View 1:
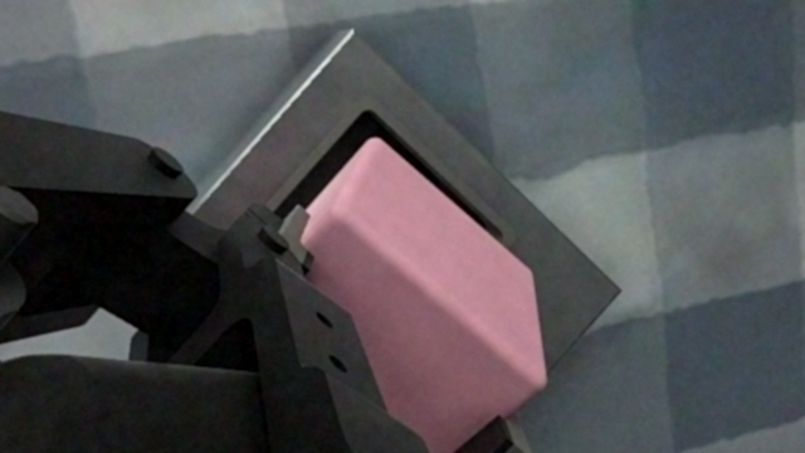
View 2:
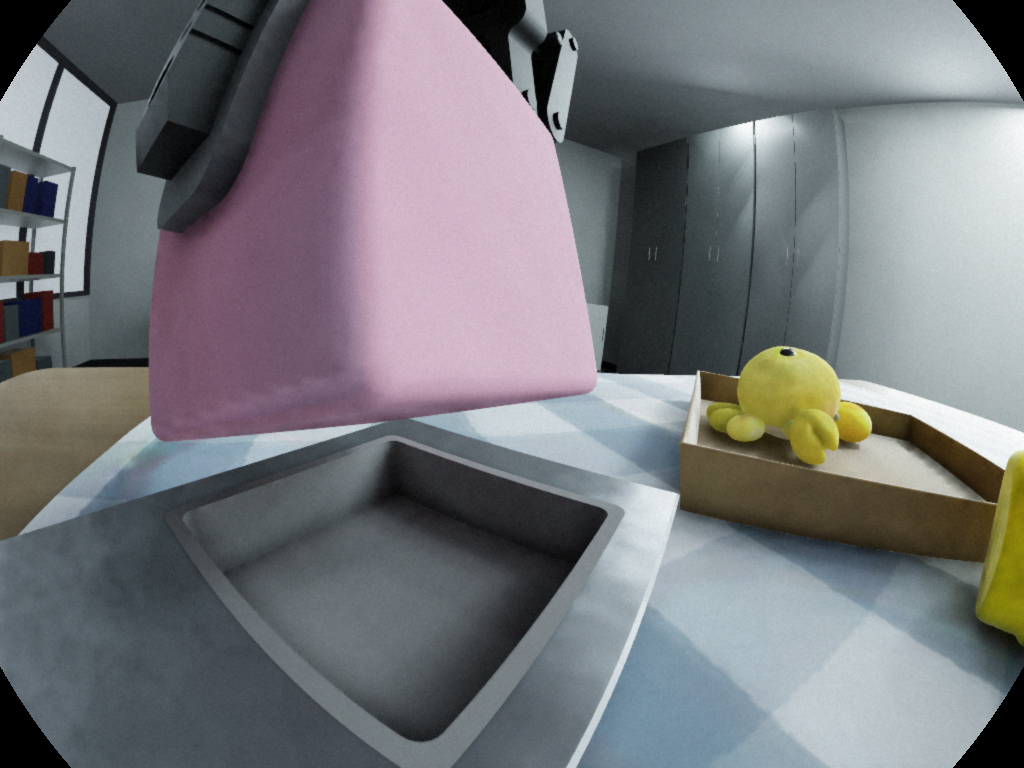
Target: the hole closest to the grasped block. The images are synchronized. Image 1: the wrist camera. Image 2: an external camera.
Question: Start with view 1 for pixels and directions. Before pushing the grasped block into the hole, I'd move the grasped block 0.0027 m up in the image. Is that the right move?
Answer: No. Tilt the grasped block's back end 19 deg right and 8 deg up in the image, pivoting on its leading end. Turn it 3 deg clockwise, as seen from its back end. Then make that move, and slide it straight in.
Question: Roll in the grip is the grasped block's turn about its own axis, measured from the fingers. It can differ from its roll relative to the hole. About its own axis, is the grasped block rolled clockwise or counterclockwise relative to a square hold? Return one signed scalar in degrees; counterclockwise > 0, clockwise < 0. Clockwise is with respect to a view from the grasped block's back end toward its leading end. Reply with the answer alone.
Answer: 1
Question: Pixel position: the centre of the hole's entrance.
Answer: (373, 248)
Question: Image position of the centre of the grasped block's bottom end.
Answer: (387, 275)
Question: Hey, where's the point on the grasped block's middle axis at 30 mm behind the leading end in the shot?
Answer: (369, 337)
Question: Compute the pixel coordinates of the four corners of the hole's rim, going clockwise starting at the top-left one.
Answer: (367, 105), (507, 236), (379, 380), (229, 261)
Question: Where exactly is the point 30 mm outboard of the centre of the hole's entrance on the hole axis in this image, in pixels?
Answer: (400, 280)
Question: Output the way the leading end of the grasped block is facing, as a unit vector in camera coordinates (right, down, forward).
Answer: [0.10, -0.35, 0.93]
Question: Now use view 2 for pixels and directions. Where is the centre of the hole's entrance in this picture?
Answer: (396, 525)
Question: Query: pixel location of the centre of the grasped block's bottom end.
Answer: (375, 420)
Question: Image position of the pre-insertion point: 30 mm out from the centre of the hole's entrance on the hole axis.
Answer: (398, 319)
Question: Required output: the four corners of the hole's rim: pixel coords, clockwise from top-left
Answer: (178, 514), (392, 439), (611, 510), (425, 752)
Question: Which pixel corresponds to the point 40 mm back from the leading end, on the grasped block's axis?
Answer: (363, 162)
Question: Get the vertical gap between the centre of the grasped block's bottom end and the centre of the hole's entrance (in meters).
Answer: 0.0166 m
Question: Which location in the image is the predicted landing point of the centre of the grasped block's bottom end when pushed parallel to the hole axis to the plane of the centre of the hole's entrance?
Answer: (378, 525)
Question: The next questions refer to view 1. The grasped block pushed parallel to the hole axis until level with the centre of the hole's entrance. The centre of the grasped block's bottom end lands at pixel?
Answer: (373, 258)
